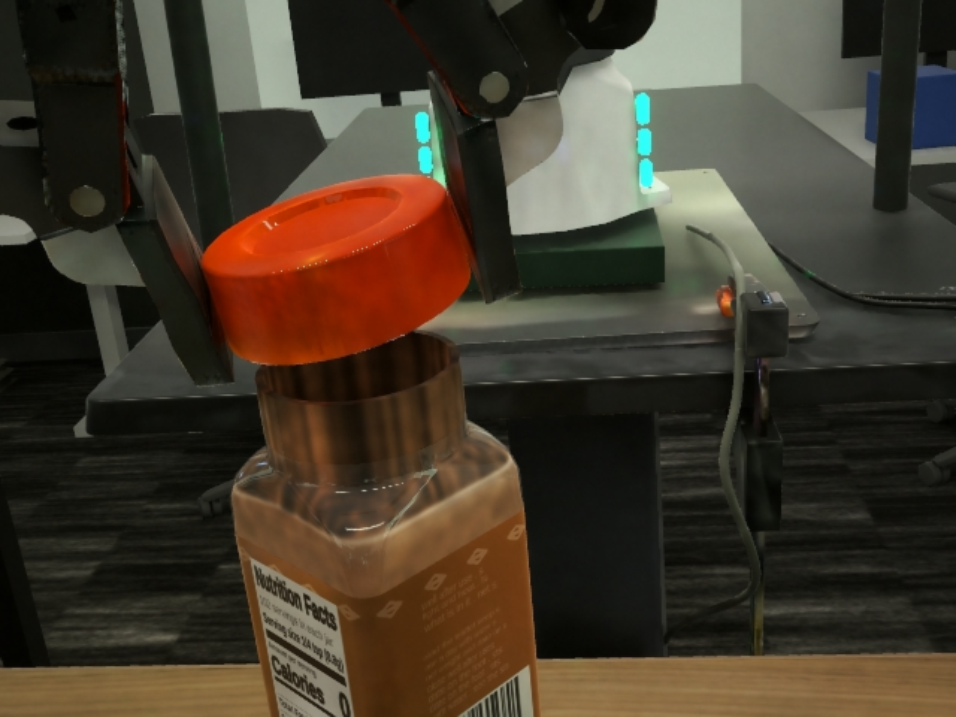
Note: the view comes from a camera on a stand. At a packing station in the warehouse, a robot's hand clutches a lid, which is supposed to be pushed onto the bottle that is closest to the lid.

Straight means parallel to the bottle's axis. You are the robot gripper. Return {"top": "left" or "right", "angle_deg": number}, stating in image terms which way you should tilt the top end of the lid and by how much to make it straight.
{"top": "right", "angle_deg": 10}
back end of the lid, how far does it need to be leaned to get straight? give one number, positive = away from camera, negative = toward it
+3°
